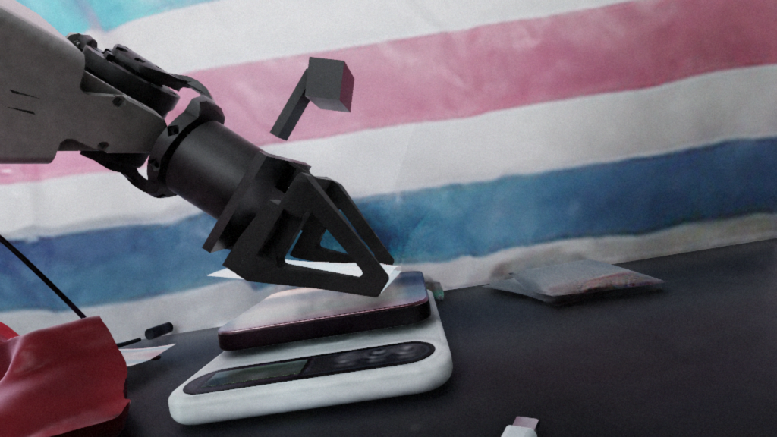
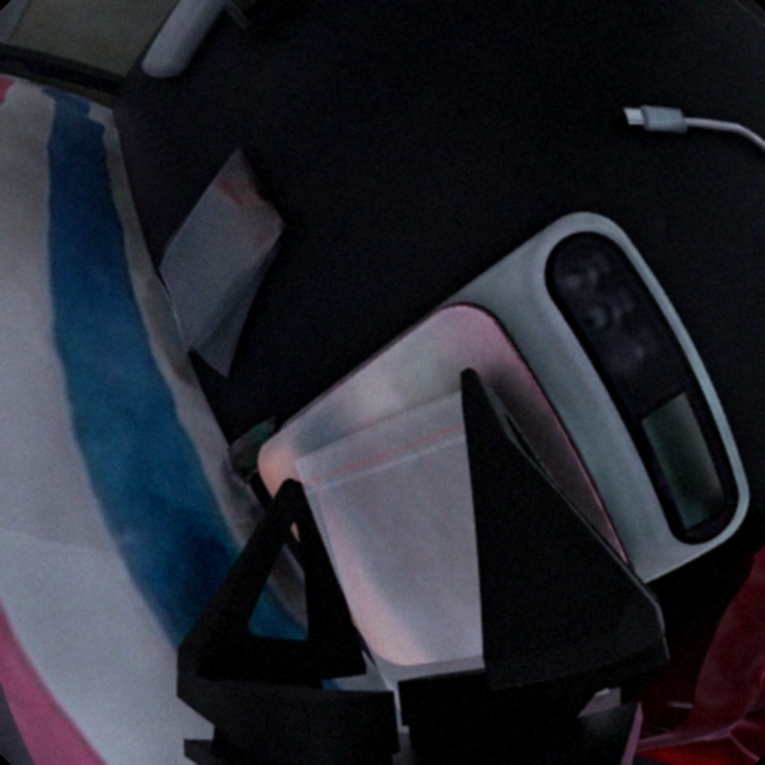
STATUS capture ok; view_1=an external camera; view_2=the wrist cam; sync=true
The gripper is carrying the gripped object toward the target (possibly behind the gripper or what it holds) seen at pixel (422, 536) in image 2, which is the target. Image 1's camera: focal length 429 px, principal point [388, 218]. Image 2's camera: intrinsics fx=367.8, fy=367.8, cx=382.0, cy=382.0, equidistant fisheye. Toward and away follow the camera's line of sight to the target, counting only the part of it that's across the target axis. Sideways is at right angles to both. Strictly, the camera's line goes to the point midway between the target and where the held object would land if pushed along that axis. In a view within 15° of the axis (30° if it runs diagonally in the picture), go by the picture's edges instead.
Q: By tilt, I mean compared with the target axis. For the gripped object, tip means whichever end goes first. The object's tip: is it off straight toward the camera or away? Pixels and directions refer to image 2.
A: Away, by 9°.
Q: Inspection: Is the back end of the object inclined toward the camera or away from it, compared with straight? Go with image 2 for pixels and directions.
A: The back end is inclined 9° toward the camera.
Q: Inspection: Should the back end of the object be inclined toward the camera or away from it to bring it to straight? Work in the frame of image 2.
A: The back end should be inclined 9° away from the camera.
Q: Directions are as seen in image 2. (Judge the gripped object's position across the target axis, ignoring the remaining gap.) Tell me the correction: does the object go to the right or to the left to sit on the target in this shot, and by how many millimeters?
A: To the left, 12.2 millimeters
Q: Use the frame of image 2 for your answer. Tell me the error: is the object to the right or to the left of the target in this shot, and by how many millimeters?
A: To the right, 12.2 millimeters
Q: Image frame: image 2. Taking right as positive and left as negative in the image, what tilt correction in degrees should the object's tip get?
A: -11°
